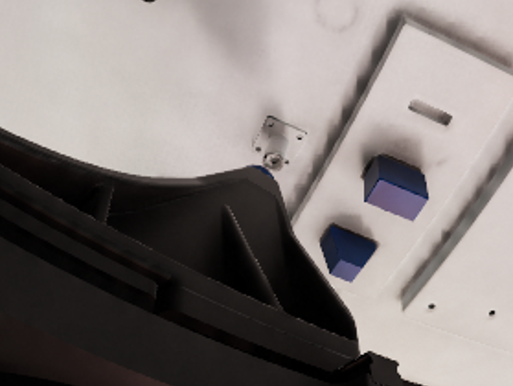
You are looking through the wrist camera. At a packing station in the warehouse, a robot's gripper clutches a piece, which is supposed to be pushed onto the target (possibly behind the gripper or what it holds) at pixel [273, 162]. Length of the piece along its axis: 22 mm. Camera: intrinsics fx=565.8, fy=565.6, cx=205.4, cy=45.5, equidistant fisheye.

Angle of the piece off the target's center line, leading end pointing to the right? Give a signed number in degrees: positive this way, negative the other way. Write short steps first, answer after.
Leading end at (256, 183)
10 mm back along its center line: (246, 195)
If it were straight, that would be at (251, 199)
The difference has a component of 5.8 px to the left
At about 3.09 px/mm, that's 5.8 / 3.09 = 1.9 mm
Its back end leans asin(1.9 / 10) = 11° that way, so its leading end points to the right
=> 11
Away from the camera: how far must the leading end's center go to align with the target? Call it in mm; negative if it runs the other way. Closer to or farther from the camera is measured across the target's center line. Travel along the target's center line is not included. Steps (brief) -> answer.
Leading end at (256, 183), target at (273, 162)
Gap along the axis ≈ 17.8 mm
Pushed straight on, it lands at (264, 157)
Its miss has a component of 2.3 px nearer to the camera
Scale that way ≈ 2.34 px/mm
Offset = 2.3 / 2.34 = 1.0 mm
=> 1.0
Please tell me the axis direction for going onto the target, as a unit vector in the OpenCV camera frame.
[0.24, -0.31, 0.92]
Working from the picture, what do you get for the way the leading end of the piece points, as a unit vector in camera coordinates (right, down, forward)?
[0.40, -0.17, 0.90]
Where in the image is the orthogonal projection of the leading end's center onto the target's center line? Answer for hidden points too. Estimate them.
(265, 188)
